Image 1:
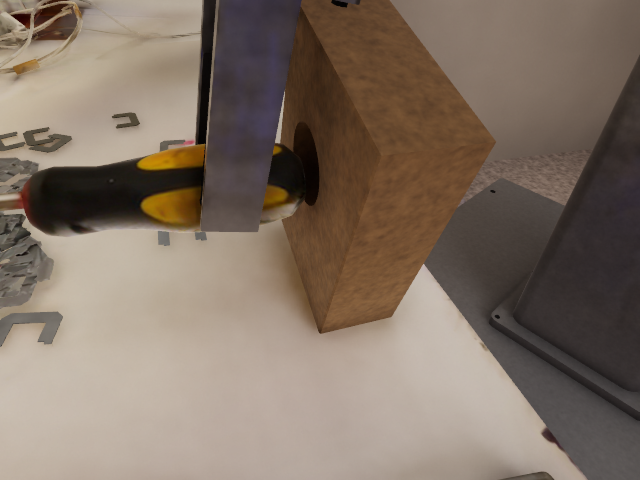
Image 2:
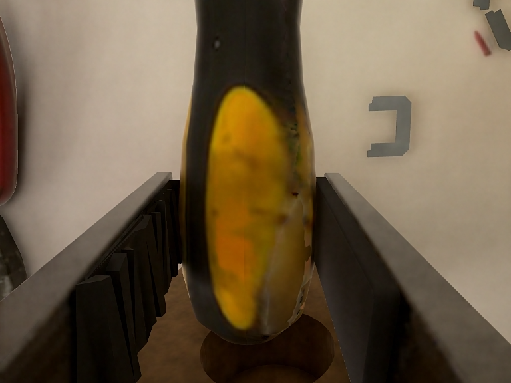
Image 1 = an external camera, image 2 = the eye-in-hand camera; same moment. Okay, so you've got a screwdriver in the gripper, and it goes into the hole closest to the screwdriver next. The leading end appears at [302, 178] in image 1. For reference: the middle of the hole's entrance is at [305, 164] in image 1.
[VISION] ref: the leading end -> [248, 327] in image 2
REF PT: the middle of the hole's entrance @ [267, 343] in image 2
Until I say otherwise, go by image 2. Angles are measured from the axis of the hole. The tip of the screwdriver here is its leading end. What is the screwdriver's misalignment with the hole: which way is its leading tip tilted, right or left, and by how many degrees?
Left, 5 degrees
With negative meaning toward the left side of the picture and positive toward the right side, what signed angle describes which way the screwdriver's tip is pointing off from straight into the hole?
-5°
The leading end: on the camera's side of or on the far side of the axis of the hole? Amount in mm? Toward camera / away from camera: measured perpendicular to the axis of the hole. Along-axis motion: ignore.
far side, 3.9 mm
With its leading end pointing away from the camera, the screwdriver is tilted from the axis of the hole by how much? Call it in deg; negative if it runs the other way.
-1
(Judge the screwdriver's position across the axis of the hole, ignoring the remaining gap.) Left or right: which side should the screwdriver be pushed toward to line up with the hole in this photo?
right
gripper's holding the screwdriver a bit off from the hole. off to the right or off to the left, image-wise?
to the left
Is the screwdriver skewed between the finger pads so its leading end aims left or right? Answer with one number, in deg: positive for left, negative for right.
1
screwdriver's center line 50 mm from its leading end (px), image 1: [173, 191]
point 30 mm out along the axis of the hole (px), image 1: [231, 173]
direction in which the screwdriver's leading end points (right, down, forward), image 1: [0.97, -0.13, 0.22]
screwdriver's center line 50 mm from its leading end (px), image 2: [250, 139]
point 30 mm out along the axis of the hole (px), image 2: [259, 232]
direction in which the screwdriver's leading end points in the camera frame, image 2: [-0.02, 0.99, 0.16]
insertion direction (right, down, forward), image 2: [0.07, 0.98, 0.18]
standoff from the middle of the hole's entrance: 2.4 mm
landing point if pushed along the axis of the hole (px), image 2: [248, 336]
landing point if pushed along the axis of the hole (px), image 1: [308, 178]
